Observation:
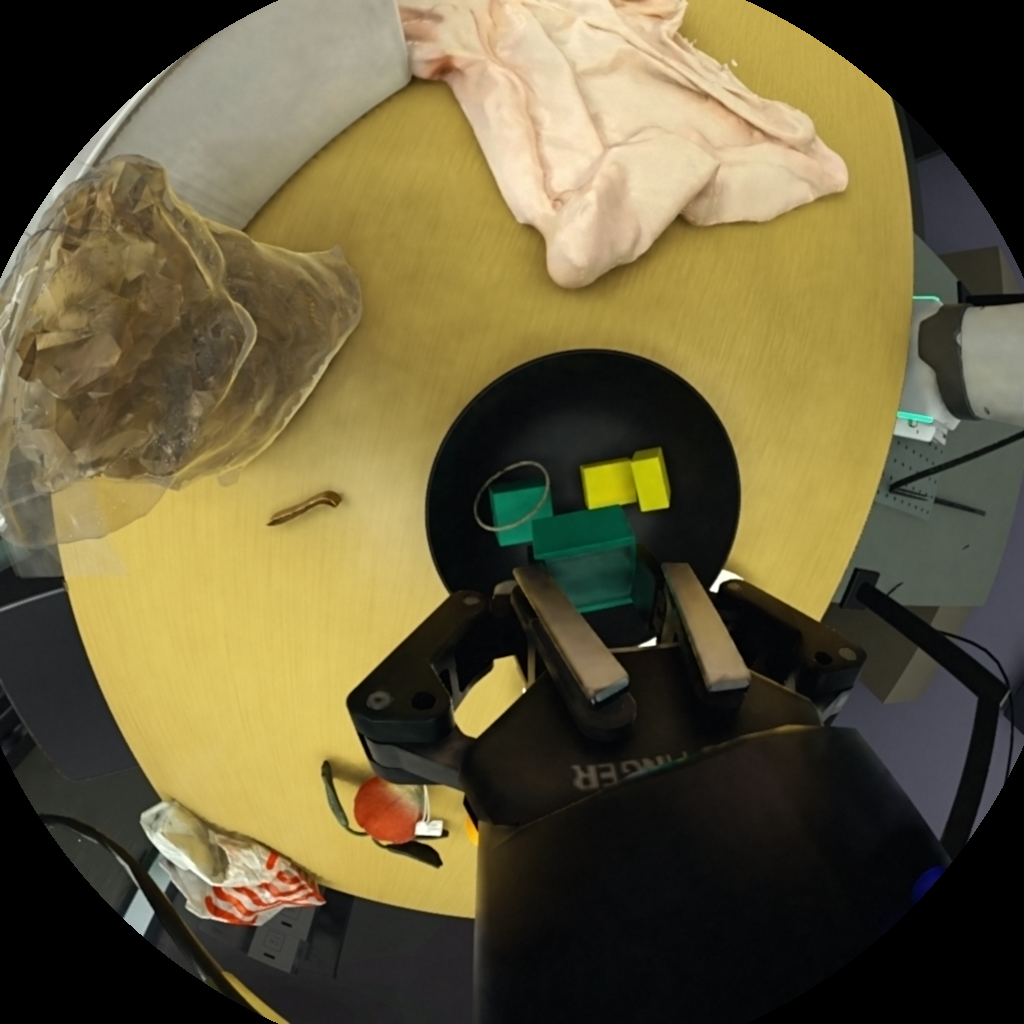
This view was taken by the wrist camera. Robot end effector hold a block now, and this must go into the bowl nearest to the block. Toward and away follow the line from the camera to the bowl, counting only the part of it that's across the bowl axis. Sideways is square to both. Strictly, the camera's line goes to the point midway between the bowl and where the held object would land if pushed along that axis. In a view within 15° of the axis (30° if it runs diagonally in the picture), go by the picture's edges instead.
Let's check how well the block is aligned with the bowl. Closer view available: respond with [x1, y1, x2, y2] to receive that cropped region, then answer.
[150, 150, 780, 780]
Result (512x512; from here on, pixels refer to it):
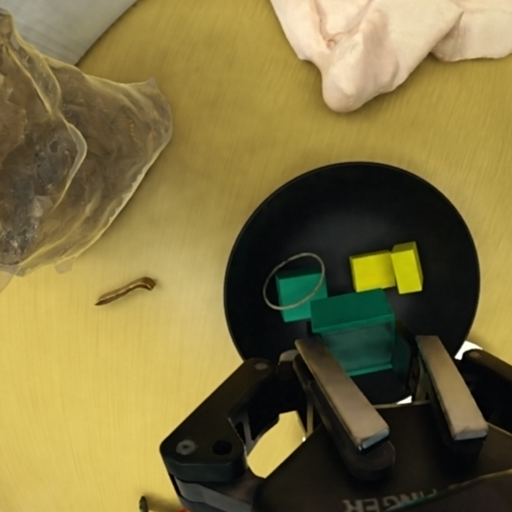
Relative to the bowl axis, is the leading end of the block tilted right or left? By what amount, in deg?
8° right
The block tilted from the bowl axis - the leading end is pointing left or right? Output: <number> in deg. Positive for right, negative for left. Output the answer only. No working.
+8
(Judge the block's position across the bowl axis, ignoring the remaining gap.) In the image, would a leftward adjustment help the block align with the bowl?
No
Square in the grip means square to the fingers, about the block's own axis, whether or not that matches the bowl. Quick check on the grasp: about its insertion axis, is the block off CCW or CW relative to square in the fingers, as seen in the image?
CCW
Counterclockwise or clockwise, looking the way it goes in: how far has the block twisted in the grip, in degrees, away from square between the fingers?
counterclockwise, 11 degrees
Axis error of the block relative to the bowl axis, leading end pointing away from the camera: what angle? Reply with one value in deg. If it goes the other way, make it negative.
-12
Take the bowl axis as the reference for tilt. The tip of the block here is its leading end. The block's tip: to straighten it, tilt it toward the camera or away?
Away, by 12°.
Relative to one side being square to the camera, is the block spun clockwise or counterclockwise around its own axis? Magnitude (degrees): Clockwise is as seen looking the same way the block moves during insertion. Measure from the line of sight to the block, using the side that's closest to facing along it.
5° clockwise
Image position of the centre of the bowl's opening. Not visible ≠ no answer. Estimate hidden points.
[362, 303]
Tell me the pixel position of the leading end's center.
[349, 319]
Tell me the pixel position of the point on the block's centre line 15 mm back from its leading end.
[353, 336]
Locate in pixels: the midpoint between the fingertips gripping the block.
[352, 336]
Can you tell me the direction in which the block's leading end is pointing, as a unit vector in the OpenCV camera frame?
[0.00, -0.52, 0.86]
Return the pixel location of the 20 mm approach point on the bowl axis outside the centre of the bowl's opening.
[370, 314]
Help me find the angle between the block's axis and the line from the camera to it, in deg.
37
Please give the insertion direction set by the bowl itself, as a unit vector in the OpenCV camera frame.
[-0.01, -0.29, 0.96]
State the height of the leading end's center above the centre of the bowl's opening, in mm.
13.4
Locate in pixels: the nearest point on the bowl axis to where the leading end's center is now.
[367, 310]
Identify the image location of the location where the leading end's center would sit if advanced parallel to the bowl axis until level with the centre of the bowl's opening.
[346, 311]
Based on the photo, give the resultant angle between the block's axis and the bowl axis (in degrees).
14
